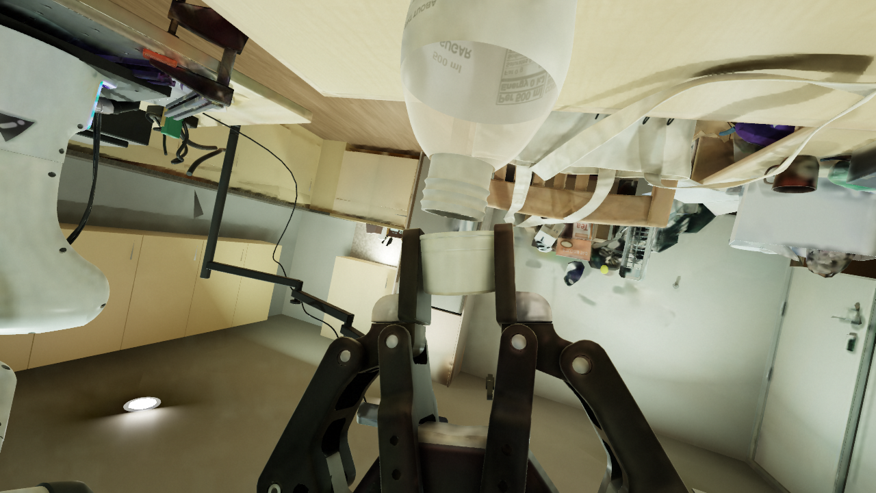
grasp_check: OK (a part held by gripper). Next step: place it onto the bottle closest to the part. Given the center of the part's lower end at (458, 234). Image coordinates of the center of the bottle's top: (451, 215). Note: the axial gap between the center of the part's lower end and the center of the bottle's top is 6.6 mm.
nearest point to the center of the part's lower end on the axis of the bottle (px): (448, 231)
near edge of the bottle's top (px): (451, 211)
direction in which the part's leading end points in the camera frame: [-0.05, -1.00, 0.03]
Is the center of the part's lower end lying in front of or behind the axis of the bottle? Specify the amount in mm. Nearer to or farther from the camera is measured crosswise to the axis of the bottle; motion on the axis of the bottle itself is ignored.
Can't tell exactly from this view: somewhere between 3.0 mm in front and 14.0 mm behind. A closer look or another angle would help.
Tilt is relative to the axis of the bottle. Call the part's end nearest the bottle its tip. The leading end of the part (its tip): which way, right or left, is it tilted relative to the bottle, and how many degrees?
Left, 14.4°
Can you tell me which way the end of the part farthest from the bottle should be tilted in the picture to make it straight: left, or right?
Left
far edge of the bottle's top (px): (451, 218)
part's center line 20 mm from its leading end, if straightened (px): (448, 281)
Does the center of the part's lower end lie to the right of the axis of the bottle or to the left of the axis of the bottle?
right
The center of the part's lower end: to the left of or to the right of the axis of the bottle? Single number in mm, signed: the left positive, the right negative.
-4.4
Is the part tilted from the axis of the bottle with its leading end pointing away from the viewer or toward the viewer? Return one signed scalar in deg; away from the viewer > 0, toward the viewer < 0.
1.3
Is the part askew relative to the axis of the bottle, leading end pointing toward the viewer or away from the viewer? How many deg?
away, 1.3°
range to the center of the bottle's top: 13.1 cm
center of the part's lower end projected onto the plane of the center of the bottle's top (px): (461, 218)
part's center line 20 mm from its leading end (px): (461, 282)
